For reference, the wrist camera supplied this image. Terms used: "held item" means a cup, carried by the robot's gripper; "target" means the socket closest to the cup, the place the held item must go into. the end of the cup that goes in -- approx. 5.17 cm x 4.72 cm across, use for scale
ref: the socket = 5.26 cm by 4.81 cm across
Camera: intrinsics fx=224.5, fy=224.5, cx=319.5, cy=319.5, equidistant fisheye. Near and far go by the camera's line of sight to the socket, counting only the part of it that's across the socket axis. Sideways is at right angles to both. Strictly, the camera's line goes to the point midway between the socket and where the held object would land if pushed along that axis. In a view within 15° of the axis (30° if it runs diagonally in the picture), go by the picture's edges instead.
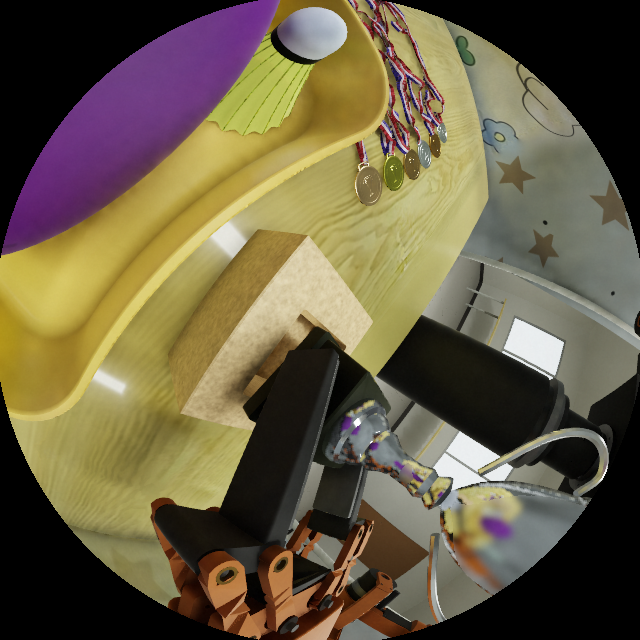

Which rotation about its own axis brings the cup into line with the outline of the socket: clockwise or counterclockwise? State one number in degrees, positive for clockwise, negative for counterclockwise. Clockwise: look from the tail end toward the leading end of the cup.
-10
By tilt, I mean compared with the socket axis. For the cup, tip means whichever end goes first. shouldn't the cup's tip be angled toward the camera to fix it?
yes
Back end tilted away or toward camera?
toward
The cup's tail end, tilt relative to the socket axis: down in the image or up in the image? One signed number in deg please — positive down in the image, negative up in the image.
-2
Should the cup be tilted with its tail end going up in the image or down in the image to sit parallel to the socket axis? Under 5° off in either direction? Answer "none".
none
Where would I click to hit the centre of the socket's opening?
(300, 368)
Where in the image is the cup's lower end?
(305, 389)
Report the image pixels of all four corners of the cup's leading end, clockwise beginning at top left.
(317, 324), (353, 372), (297, 436), (240, 408)
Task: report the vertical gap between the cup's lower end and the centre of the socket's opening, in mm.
12.6 mm
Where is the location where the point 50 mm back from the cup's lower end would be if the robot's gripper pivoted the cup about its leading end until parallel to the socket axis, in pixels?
(379, 455)
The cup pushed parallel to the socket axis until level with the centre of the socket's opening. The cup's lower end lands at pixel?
(292, 376)
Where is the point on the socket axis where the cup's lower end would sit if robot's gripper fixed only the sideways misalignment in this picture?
(314, 380)
